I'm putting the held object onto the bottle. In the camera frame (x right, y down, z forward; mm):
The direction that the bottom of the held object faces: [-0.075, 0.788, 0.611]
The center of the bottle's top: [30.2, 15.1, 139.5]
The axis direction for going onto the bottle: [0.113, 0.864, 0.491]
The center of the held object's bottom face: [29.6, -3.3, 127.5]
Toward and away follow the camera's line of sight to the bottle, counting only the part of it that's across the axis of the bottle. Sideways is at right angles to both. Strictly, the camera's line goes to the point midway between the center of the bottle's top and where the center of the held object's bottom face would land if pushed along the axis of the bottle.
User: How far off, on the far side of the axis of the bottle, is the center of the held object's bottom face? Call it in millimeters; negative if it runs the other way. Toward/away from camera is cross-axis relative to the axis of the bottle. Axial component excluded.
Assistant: -0.9
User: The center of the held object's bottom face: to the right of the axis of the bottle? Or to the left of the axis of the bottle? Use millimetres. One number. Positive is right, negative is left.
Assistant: +2.0
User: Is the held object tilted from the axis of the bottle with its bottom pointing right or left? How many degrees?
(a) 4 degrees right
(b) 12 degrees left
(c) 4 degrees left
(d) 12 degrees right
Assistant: b
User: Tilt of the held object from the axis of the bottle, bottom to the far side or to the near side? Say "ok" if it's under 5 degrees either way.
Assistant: Far side
